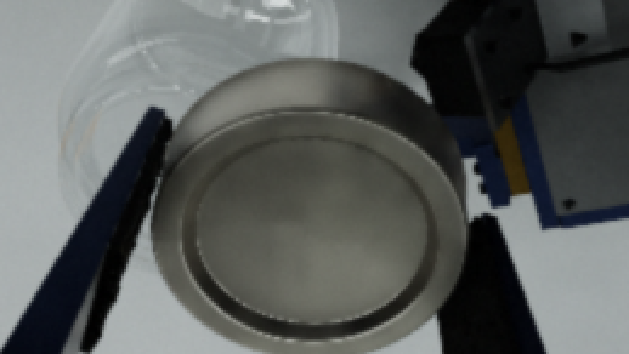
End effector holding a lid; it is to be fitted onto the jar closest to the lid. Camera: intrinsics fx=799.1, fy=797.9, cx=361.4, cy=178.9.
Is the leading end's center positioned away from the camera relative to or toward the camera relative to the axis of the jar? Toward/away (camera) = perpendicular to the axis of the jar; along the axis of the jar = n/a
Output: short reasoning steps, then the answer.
Leading end at [314, 196], jar at [181, 192]
Gap along the axis ≈ 6.1 mm
Pushed straight on, it lands at [315, 181]
Its miss has a component of 33.3 px toward the camera
Scale that way ≈ 3.25 px/mm
Offset = 33.3 / 3.25 = 10.2 mm
=> toward
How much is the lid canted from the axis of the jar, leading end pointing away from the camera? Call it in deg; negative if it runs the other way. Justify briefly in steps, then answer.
If it were straight, the lid would be seen about 36° from end-on
It's seen about 34° from end-on
Its back end leans 36 - 34 = 2° toward the camera, so its leading end points away from the camera
=> 2
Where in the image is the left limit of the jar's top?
[56, 170]
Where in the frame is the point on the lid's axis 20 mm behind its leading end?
[310, 246]
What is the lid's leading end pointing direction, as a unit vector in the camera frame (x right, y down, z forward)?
[-0.01, -0.54, 0.84]
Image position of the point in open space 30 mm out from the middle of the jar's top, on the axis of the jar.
[157, 270]
